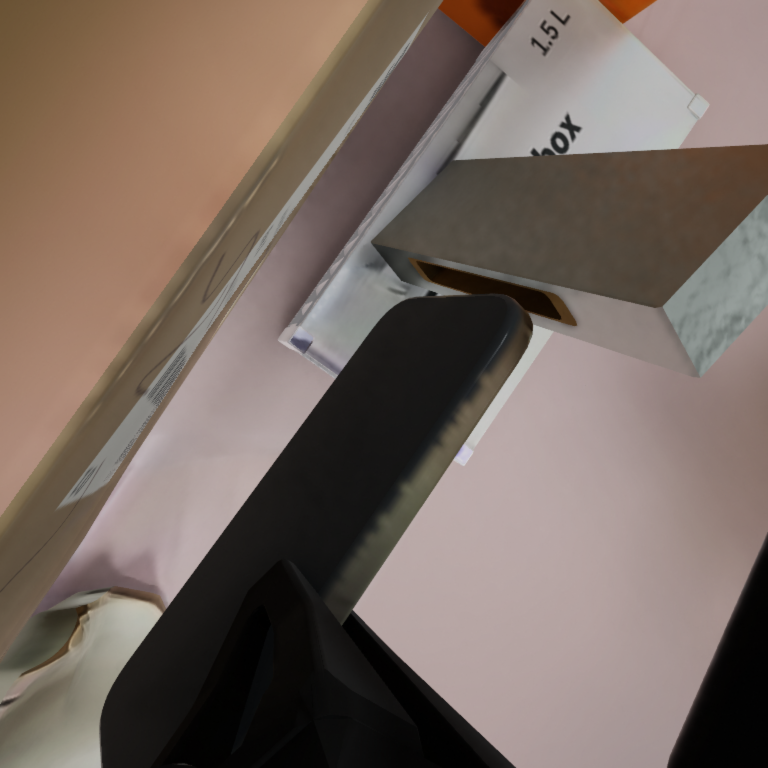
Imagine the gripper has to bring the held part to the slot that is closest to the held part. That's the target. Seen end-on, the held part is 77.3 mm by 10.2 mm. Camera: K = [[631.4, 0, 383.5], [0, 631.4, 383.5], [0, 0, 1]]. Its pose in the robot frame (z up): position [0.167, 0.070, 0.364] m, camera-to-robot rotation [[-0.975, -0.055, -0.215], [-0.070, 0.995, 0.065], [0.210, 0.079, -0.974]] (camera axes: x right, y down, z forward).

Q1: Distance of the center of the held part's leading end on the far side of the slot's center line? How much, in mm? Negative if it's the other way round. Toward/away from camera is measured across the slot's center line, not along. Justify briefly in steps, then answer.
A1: Leading end at (461, 302), slot at (477, 286)
Gap along the axis ≈ 9.5 mm
Pushed straight in, it lands at (482, 281)
Its miss has a component of 6.6 px to the near side
Scale that way ≈ 0.98 px/mm
Offset = 6.6 / 0.98 = 6.7 mm
Answer: -6.7
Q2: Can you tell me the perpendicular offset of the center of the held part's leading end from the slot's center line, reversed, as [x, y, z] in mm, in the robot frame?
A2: [-1.0, 0.9, -6.6]
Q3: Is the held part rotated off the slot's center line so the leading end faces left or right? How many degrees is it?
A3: 9 deg left
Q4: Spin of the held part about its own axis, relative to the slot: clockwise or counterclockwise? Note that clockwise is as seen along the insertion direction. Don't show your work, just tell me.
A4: Counterclockwise
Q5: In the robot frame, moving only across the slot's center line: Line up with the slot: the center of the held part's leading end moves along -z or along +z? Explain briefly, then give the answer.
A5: Move right ≈ 0.0 mm, along [-0.73, 0.65, 0.20]
Move to the far side ≈ 6.7 mm, along [-0.15, 0.13, -0.98]
z: 0.0 × 0.2 + 6.7 × -0.98 = -6.6 mm
Answer: -z
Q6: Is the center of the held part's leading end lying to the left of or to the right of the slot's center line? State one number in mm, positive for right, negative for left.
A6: 0.0
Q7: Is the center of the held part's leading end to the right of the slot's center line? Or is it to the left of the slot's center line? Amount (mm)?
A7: 0.0 mm
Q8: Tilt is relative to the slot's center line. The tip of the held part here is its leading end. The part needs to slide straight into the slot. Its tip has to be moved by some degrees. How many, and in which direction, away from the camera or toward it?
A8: 6 degrees, toward the camera.
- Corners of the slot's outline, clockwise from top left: (414, 260), (545, 293), (564, 321), (430, 281)
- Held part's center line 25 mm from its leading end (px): (416, 366)
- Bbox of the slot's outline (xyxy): [414, 260, 564, 321]
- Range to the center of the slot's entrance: 20.9 cm
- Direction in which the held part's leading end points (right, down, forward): [0.57, -0.80, 0.19]
